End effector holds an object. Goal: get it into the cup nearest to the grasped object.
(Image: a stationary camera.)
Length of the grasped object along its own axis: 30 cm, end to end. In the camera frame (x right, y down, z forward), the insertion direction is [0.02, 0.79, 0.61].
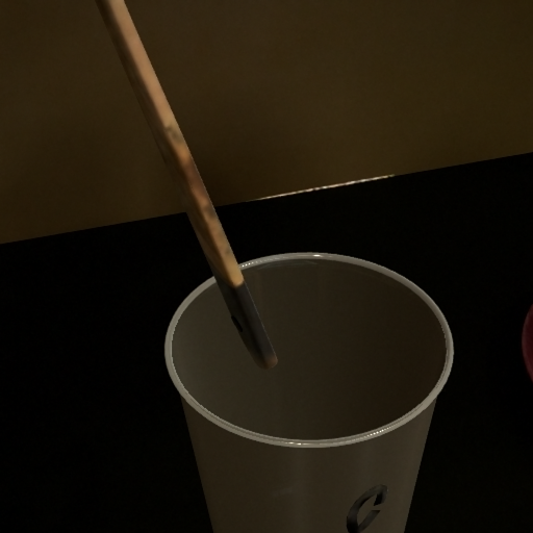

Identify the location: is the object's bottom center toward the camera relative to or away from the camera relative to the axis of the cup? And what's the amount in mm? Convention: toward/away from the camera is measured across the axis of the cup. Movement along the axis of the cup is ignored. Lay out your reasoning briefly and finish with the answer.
Bottom at [264, 360], cup at [308, 337]
Gap along the axis ≈ 0.8 mm
Pushed straight in, it lands at [264, 362]
Its miss has a component of 24.8 px toward the camera
Scale that way ≈ 2.01 px/mm
Offset = 24.8 / 2.01 = 12.3 mm
Answer: 12.3 mm toward

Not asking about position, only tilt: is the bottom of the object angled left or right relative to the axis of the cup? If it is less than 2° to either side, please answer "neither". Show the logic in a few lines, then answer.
Bottom at [264, 360]
50 mm back along its center line: [222, 258]
If it were straight, that would be at [261, 238]
The difference has a component of 38.3 px left
At about 3.35 px/mm, that's 38.3 / 3.35 = 11.4 mm
Its top leans asin(11.4 / 50) = 13° that way, so its bottom points right
Answer: Right

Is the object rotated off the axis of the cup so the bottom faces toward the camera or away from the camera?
Away
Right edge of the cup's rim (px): [446, 335]
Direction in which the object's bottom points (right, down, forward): [0.25, 0.67, 0.70]
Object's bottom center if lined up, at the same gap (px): [308, 335]
